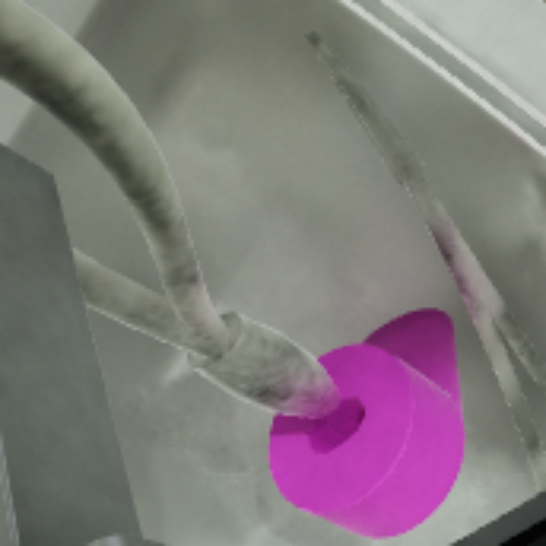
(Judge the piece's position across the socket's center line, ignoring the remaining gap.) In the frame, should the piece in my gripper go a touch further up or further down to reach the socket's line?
down
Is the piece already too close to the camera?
Yes
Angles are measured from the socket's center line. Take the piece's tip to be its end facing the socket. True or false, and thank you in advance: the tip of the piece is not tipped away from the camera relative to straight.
False
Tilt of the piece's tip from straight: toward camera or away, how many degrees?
Away, 6°
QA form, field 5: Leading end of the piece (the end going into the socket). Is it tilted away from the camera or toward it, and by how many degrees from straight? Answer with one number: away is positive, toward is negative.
6°
